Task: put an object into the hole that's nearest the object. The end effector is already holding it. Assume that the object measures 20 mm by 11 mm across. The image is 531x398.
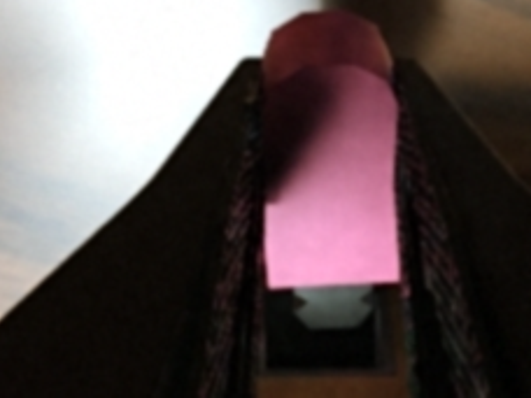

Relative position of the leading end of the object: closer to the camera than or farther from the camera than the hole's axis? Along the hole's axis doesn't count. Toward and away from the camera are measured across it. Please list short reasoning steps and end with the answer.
Leading end at [333, 313], hole at [319, 329]
Gap along the axis ≈ 7.6 mm
Pushed straight in, it lands at [333, 341]
Its miss has a component of 12.0 px closer to the camera
Scale that way ≈ 6.22 px/mm
Offset = 12.0 / 6.22 = 1.9 mm
So: closer
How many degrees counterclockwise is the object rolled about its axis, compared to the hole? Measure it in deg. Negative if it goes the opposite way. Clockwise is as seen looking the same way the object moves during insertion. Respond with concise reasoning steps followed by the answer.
Across its leading end, its midline runs from [303, 314] to [362, 311]
Matched to the hole, that would run from [303, 313] to [362, 312]
So it's rolled about 2° counterclockwise
So: 2
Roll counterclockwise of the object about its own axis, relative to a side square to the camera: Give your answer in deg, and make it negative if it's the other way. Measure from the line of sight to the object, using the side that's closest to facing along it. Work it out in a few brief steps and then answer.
Across its leading end, its midline runs from [303, 314] to [362, 311]
Square to the camera, that would run from [303, 313] to [362, 313]
So it's rolled about 3° counterclockwise
So: 3
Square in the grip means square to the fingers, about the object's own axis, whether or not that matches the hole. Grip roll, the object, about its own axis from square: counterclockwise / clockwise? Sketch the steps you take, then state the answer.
Across its leading end, its midline runs from [303, 314] to [362, 311]
Square in the fingers, that would run from [303, 313] to [362, 313]
So it's rolled about 3° counterclockwise
So: counterclockwise
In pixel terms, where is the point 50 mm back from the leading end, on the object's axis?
[327, 87]
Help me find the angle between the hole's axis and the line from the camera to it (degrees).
30°
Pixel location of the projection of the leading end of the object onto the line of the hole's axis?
[319, 301]
